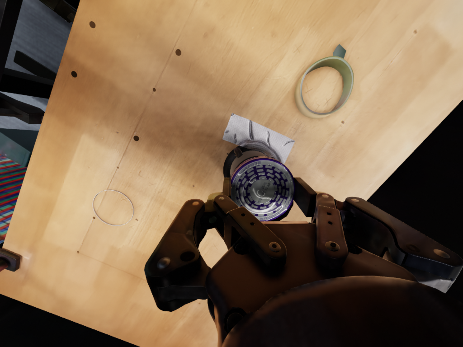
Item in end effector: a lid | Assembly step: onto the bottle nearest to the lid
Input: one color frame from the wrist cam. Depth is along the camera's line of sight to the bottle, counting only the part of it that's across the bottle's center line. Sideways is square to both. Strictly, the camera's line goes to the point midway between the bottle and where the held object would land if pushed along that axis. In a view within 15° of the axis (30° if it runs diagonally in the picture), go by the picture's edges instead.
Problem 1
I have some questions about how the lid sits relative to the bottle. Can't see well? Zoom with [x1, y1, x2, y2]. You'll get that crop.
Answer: [180, 140, 320, 280]
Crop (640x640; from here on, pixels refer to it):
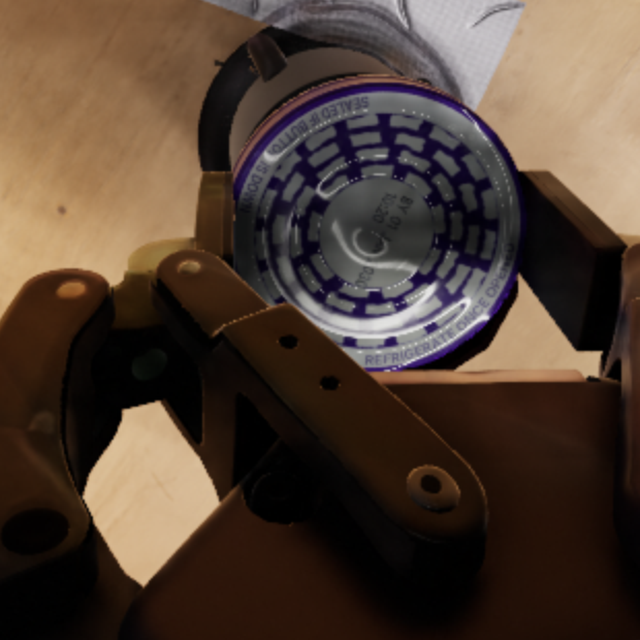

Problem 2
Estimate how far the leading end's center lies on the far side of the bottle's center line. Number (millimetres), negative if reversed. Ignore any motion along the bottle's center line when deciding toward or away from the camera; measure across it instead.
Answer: -20.9

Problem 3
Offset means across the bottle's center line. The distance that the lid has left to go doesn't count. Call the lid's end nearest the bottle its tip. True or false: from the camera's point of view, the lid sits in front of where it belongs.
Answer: True

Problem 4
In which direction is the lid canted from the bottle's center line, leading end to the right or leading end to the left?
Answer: left

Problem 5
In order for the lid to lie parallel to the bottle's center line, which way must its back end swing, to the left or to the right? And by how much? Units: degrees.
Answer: 2.4 degrees left

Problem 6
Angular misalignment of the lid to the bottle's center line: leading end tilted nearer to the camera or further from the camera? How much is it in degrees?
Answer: 3.7 degrees further

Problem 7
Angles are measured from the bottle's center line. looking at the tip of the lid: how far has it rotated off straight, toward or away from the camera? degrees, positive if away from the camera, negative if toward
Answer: +3.7°
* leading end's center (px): (369, 223)
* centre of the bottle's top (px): (397, 281)
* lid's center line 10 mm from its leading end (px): (378, 237)
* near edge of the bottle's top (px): (344, 177)
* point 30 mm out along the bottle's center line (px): (429, 346)
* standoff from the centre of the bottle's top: 8.5 mm
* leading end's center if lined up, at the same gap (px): (405, 297)
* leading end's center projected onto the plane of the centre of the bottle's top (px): (362, 210)
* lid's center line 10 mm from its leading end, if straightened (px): (378, 240)
